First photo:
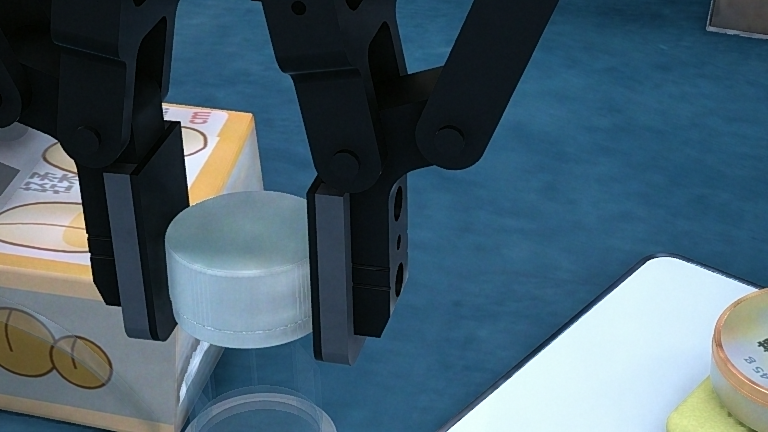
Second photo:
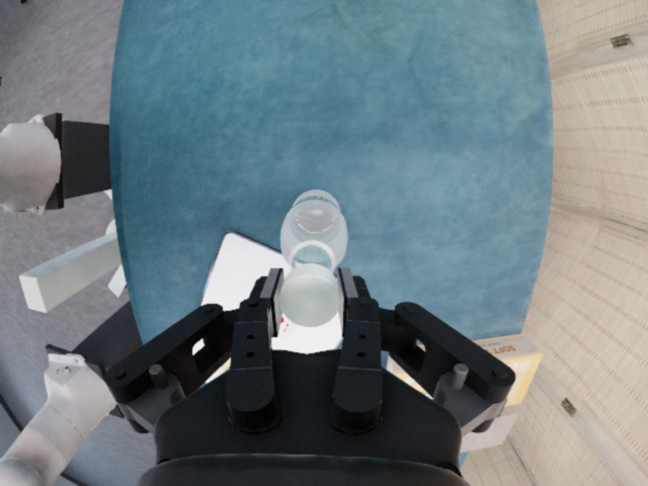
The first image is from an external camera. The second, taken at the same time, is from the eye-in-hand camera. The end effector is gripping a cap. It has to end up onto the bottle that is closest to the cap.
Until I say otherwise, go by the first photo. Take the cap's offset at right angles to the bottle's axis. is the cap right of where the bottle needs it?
yes

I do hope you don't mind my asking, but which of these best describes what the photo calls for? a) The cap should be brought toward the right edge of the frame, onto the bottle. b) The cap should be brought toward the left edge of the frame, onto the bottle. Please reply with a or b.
b

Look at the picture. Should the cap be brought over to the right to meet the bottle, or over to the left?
left

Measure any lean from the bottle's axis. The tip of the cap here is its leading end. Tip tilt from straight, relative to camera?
3° toward the camera.

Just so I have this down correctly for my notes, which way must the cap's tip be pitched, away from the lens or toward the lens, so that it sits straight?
Away

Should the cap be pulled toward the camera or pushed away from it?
pulled
